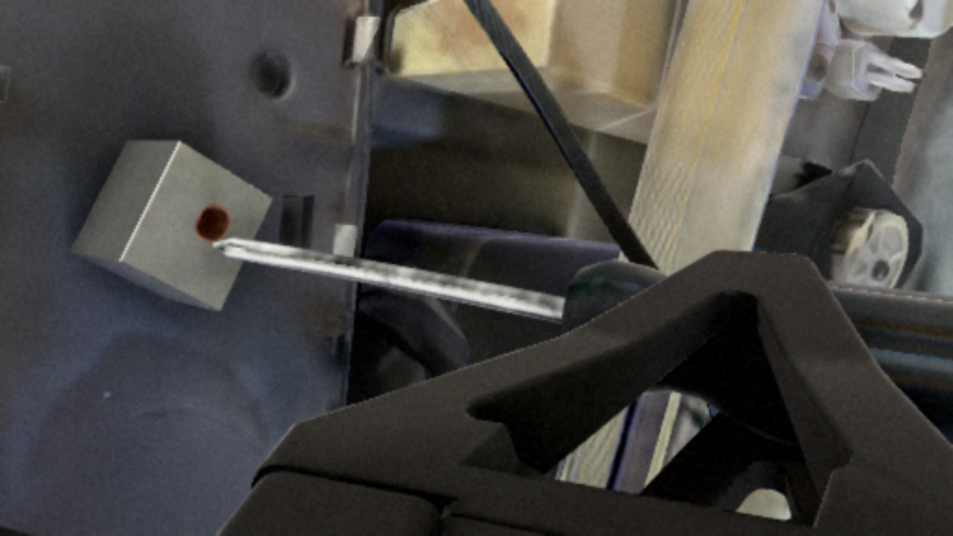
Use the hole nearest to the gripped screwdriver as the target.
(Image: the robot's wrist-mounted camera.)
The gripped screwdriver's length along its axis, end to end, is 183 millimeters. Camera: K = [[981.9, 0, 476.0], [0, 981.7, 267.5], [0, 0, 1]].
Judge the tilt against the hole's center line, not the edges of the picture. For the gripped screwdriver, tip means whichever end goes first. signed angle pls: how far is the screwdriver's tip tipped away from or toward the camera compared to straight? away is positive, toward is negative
-14°
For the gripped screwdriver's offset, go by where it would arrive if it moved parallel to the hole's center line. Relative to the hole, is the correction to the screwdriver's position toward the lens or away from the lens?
Away from the lens
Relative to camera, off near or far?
Near
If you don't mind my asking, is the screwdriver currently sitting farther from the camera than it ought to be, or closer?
closer
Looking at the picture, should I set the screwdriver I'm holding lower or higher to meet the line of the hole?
higher
